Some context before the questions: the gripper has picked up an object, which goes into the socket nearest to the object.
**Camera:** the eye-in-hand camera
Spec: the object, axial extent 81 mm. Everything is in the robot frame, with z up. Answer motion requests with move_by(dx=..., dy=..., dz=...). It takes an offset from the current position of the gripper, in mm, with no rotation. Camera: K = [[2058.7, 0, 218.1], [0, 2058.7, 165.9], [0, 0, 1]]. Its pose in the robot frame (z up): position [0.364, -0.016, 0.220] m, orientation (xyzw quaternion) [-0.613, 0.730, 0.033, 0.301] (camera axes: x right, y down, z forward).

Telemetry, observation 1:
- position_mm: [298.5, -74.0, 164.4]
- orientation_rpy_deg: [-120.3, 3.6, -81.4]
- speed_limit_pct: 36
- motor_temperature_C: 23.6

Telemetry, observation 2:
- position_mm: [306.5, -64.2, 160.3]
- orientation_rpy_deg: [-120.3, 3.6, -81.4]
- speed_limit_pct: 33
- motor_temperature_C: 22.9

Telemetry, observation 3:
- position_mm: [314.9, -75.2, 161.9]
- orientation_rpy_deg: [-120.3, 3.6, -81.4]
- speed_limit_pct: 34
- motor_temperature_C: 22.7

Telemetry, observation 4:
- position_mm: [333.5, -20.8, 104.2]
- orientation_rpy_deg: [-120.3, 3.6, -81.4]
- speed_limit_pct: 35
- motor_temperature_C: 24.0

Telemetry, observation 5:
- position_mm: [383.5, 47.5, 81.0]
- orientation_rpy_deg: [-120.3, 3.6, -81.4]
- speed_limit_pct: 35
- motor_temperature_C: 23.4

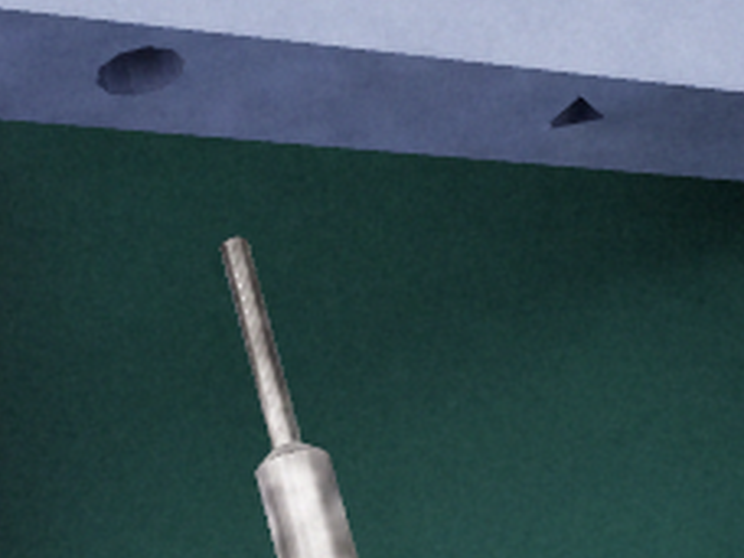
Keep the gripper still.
move_by(dx=0.0, dy=0.0, dz=0.0)
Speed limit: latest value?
35%
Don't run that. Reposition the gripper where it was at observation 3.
move_by(dx=-68.6, dy=-122.7, dz=80.9)
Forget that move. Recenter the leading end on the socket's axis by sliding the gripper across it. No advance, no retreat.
move_by(dx=-0.5, dy=3.0, dz=4.0)
